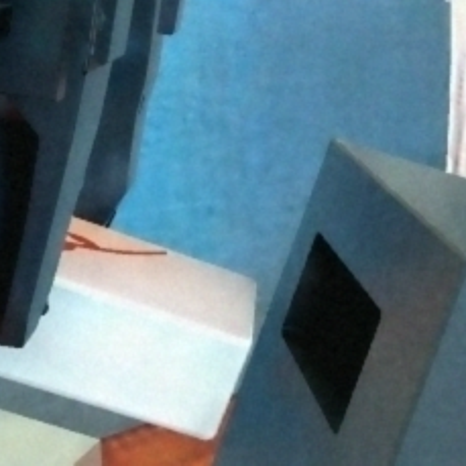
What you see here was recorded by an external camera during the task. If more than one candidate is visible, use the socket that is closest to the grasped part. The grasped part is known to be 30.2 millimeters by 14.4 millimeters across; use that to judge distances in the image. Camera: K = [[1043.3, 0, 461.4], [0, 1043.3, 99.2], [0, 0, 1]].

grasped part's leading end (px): (238, 354)

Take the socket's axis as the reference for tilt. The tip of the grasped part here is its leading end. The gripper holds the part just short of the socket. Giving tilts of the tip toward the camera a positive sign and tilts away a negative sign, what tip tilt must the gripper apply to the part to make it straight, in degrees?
-11.9°

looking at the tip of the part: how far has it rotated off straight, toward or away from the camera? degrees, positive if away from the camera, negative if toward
-11.9°
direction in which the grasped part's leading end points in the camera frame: [0.91, 0.36, 0.20]
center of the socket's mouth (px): (326, 323)
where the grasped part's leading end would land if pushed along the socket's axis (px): (282, 362)

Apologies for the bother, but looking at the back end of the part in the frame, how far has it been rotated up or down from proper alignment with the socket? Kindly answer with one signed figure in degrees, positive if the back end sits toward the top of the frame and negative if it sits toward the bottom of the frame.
+6.2°

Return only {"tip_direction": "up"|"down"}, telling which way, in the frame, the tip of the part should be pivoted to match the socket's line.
{"tip_direction": "up"}
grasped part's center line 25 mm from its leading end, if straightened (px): (59, 317)

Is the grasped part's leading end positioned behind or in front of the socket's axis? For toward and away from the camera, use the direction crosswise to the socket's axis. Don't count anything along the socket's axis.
behind
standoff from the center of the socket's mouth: 6.7 mm
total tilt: 13.4 deg
